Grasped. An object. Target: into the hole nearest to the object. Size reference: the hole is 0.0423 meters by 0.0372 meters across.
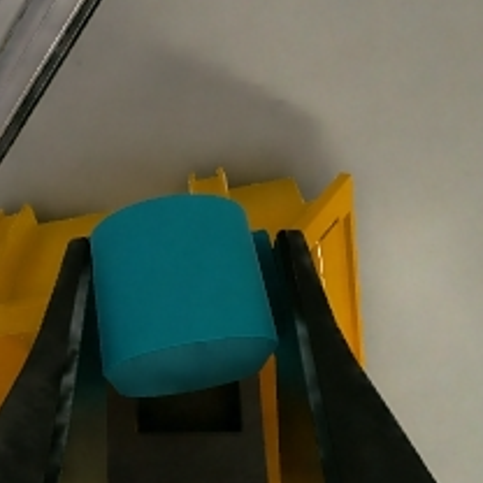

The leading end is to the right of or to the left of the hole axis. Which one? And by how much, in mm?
0 mm
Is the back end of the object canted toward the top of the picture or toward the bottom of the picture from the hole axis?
down
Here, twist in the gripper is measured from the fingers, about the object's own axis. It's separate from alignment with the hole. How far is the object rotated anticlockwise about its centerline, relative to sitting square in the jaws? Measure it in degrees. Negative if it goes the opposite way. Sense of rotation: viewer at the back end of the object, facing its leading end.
9
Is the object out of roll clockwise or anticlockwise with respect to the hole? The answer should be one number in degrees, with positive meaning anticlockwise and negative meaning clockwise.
9
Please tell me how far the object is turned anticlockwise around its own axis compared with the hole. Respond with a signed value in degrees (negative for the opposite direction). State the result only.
9
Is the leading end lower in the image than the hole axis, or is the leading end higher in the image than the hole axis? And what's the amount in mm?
lower, 2 mm
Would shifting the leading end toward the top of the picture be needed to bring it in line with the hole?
yes
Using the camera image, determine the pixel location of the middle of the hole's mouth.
(187, 383)
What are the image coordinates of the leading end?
(182, 337)
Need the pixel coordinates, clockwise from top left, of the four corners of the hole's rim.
(136, 339), (236, 337), (242, 431), (134, 433)
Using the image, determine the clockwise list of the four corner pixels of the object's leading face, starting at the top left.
(150, 291), (197, 284), (217, 386), (166, 396)
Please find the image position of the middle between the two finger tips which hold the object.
(188, 263)
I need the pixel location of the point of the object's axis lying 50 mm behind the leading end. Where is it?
(179, 286)
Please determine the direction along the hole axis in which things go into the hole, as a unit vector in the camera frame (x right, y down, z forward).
[0.04, 0.52, 0.85]
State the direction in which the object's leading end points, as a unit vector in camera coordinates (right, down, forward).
[0.03, 0.45, 0.89]
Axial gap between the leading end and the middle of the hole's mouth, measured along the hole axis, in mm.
Unclear from nearly end-on: about 60 to 84 mm. A side view would help.
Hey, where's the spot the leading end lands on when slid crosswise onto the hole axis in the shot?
(182, 331)
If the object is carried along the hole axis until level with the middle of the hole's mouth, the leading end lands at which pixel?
(187, 387)
